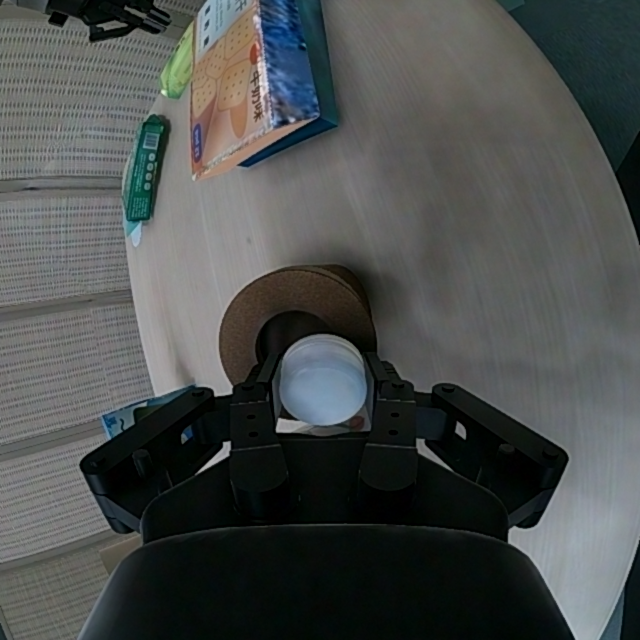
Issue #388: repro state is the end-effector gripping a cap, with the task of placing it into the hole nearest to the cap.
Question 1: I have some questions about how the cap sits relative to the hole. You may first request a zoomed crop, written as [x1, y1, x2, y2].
[240, 250, 500, 510]
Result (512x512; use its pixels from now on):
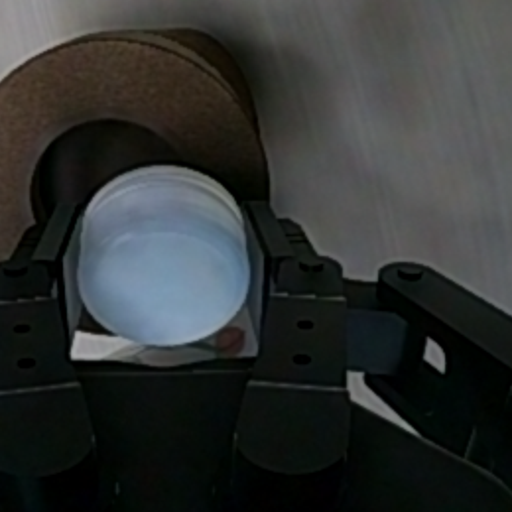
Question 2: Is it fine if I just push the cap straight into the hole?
No. Swing the cap's tail end 3 deg to the left and 13 deg toward the viewer, pivoting on its leading end. Move the cap 14.7 mm to the left and 4.5 mm toward the viewer. Then push it straight in.
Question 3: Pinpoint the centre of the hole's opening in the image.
(110, 199)
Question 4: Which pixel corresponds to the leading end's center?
(162, 236)
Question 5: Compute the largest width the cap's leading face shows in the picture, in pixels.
162 px
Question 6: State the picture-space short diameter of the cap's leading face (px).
132 px
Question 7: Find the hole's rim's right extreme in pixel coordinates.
(191, 211)
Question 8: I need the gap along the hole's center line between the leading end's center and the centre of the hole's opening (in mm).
8.9 mm
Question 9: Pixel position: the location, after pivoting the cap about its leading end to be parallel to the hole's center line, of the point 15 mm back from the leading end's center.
(161, 260)
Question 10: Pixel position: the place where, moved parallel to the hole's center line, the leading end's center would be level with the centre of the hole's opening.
(163, 223)
